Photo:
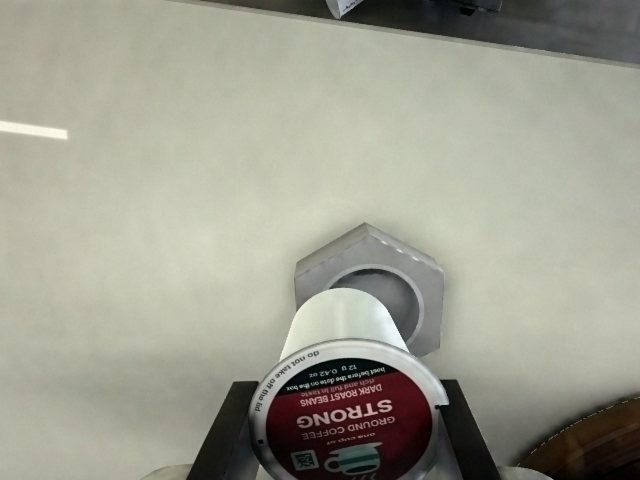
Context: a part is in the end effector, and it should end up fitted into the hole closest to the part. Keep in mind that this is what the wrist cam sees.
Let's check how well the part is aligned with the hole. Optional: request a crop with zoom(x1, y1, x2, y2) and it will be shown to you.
zoom(150, 210, 420, 480)
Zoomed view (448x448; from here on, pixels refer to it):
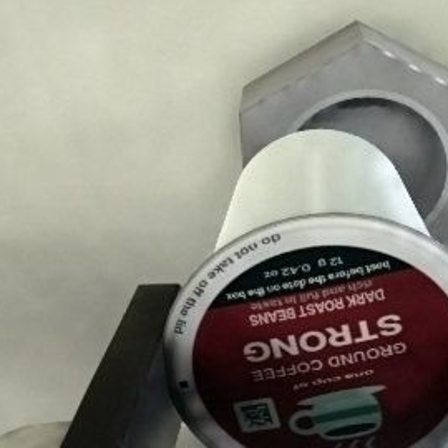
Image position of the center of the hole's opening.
(363, 174)
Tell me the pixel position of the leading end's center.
(318, 203)
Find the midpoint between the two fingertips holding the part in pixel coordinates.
(320, 320)
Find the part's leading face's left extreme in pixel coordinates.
(235, 215)
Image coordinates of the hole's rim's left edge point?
(281, 186)
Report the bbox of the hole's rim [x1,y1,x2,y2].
[281, 97, 447, 244]
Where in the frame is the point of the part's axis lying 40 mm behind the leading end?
(329, 342)
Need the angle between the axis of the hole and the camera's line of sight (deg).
30°
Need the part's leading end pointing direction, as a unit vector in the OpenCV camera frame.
[0.01, -0.31, 0.95]
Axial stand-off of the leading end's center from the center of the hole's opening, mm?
14.7 mm
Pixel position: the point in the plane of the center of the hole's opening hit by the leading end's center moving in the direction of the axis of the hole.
(315, 169)
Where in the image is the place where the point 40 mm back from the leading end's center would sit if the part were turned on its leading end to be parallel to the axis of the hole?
(330, 344)
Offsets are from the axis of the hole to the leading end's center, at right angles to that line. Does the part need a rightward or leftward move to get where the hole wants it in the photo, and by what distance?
Rightward, 11.1 mm
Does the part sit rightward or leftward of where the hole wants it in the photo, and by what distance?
Leftward, 11.1 mm
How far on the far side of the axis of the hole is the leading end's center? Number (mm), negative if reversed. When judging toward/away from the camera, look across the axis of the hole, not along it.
-3.2
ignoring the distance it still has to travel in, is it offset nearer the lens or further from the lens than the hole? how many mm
nearer the lens, 3.2 mm
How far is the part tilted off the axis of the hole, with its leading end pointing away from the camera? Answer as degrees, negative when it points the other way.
1
